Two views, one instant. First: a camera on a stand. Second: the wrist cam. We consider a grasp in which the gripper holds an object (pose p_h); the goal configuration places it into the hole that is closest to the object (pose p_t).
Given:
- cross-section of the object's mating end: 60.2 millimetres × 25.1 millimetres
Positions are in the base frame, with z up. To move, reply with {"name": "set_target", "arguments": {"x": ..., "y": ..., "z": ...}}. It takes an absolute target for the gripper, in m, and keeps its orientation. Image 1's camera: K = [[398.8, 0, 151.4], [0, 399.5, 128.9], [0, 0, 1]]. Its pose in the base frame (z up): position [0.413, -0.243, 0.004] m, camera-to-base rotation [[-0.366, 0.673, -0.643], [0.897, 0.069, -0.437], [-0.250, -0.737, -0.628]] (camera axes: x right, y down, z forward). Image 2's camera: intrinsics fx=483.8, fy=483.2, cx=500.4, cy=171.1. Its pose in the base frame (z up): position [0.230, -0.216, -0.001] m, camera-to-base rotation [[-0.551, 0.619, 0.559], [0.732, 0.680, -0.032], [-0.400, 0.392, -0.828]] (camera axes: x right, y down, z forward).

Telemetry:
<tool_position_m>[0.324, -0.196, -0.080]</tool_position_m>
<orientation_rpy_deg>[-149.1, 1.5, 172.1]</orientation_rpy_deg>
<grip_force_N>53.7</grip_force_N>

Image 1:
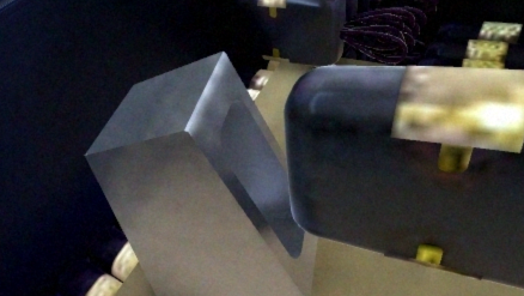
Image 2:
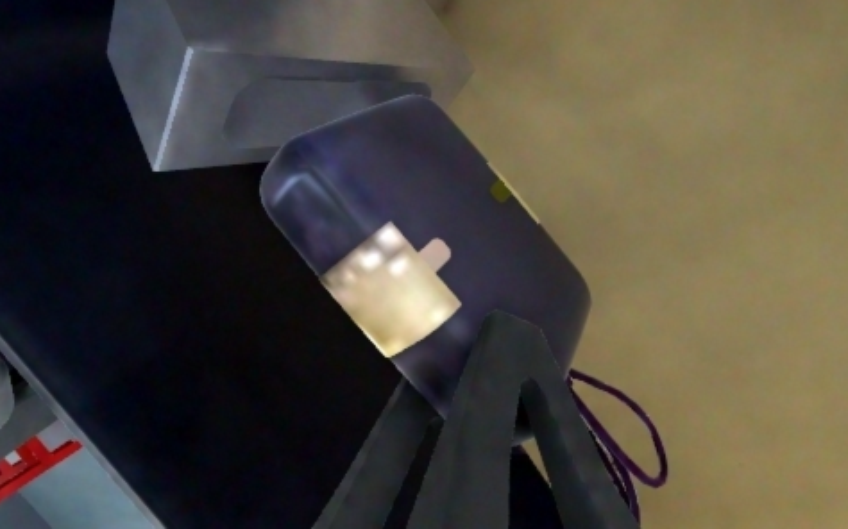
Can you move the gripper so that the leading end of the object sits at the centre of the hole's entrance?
{"name": "set_target", "arguments": {"x": 0.330, "y": -0.203, "z": -0.089}}
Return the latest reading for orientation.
[-149.1, 1.5, 172.1]
